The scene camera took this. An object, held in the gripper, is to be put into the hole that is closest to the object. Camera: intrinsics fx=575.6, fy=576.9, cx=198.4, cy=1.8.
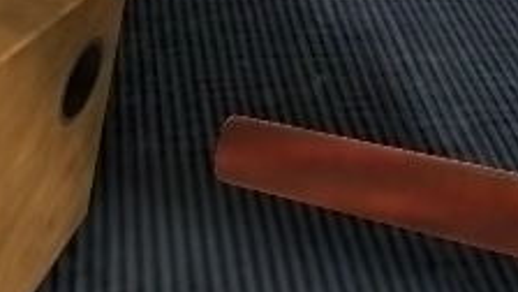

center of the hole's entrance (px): (83, 81)
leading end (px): (226, 147)
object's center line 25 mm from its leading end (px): (441, 196)
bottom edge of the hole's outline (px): (67, 118)
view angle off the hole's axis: 71.8°
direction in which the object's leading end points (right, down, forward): [-0.92, -0.12, 0.37]
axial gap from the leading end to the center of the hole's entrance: 0.021 m
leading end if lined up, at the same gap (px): (230, 136)
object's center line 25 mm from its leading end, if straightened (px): (426, 223)
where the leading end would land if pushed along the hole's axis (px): (74, 89)
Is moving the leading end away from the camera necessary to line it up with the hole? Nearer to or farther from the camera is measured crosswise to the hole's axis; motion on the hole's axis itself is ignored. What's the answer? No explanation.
yes
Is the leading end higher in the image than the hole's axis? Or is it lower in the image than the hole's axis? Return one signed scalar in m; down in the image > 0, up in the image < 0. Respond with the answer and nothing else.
+0.001
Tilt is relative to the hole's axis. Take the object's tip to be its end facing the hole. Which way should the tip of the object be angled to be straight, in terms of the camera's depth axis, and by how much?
Toward the camera, 13.5°
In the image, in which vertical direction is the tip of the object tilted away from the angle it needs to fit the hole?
Down
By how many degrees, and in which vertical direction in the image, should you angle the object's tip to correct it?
7.4° up
